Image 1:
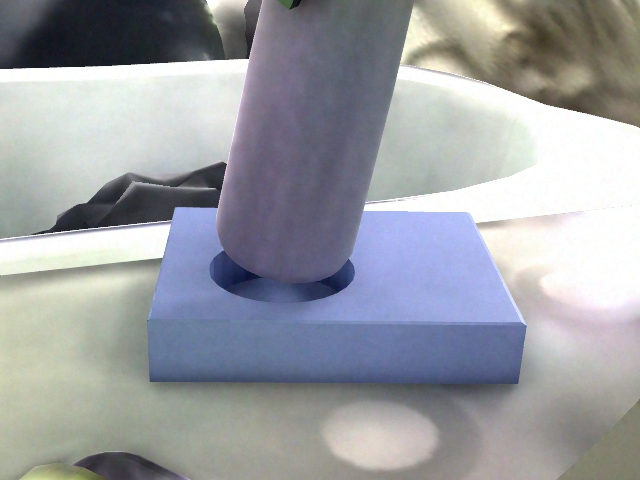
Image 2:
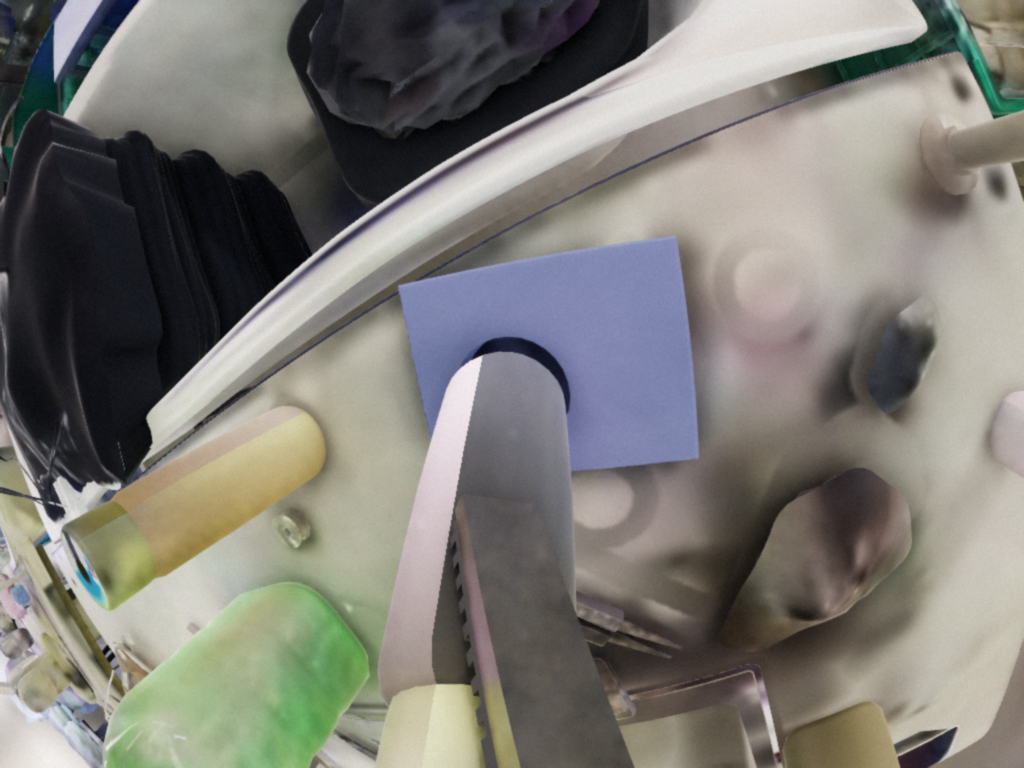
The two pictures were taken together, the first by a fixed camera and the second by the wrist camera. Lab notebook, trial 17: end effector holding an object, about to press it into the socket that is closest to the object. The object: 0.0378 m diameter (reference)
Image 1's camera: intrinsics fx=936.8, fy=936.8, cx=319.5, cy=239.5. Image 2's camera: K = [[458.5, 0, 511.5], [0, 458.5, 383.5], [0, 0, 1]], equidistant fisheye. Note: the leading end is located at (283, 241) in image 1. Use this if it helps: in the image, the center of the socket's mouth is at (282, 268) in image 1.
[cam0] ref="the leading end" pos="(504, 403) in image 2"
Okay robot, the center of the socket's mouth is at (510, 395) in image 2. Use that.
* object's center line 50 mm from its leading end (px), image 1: (320, 78)
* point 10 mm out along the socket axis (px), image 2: (503, 404)
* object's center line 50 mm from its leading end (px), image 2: (494, 506)
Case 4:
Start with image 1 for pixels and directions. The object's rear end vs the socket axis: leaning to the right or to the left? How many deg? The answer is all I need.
right, 9.2 deg
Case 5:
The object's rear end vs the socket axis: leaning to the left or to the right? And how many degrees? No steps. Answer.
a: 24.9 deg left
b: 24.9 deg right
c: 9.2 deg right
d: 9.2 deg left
c
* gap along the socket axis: 8.2 mm
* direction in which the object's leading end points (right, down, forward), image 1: [-0.20, 0.78, 0.59]
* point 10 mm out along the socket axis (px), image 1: (283, 235)
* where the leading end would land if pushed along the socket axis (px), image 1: (282, 268)
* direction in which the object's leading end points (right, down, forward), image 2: [0.04, -0.43, 0.90]
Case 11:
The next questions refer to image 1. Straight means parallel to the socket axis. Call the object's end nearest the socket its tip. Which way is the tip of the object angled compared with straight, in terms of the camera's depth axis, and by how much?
Away from the camera, 12.8°
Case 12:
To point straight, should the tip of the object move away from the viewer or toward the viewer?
toward
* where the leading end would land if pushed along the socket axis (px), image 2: (511, 396)
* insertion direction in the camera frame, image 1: [-0.04, 0.91, 0.41]
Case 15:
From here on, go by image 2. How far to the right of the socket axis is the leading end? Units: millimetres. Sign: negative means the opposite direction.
0.1
